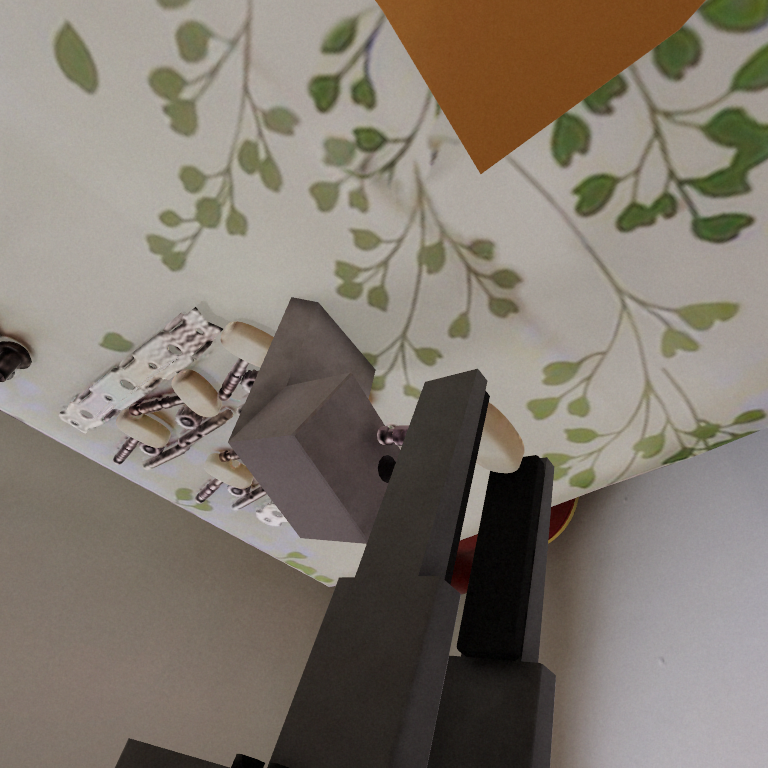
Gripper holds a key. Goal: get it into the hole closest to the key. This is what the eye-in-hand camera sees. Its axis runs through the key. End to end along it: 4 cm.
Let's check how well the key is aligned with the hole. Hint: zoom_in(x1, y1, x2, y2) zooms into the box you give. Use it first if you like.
zoom_in(330, 360, 500, 530)
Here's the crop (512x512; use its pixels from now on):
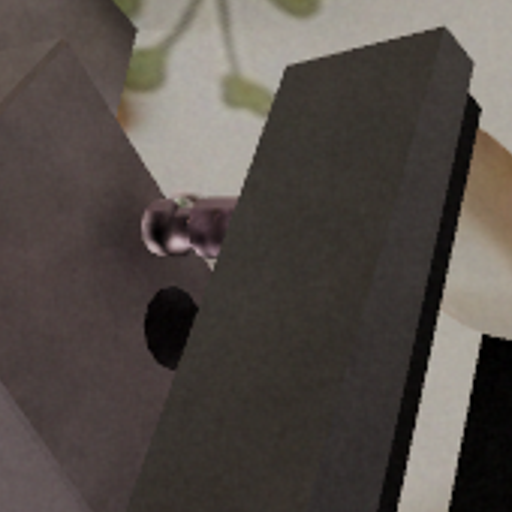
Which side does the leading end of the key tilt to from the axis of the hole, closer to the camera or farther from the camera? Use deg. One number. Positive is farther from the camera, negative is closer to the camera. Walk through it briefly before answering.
Leading end at (161, 227)
30 mm back along its center line: (441, 227)
If it were straight, that would be at (437, 200)
The difference has a component of 2.5 px farther from the camera
At about 7.85 px/mm, that's 2.5 / 7.85 = 0.3 mm
Its tail end leans asin(0.3 / 30) = 1° that way, so its leading end points closer to the camera
Answer: -1
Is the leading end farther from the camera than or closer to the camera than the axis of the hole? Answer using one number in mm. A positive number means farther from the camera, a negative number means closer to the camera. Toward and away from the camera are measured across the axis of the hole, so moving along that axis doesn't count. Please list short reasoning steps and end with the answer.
Leading end at (161, 227), hole at (173, 327)
Gap along the axis ≈ 0.9 mm
Pushed straight in, it lands at (154, 227)
Its miss has a component of 12.8 px closer to the camera
Scale that way ≈ 8.02 px/mm
Offset = 12.8 / 8.02 = 1.6 mm
Answer: -1.6
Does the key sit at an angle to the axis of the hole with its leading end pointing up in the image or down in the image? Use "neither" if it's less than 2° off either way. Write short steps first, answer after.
Leading end at (161, 227)
30 mm back along its center line: (441, 227)
If it were straight, that would be at (437, 200)
The difference has a component of 26.3 px down in the image
At about 13.14 px/mm, that's 26.3 / 13.14 = 2.0 mm
Its tail end leans asin(2.0 / 30) = 4° that way, so its leading end points up in the image
Answer: up
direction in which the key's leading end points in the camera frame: [-0.71, 0.06, 0.70]
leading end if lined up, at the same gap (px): (180, 327)
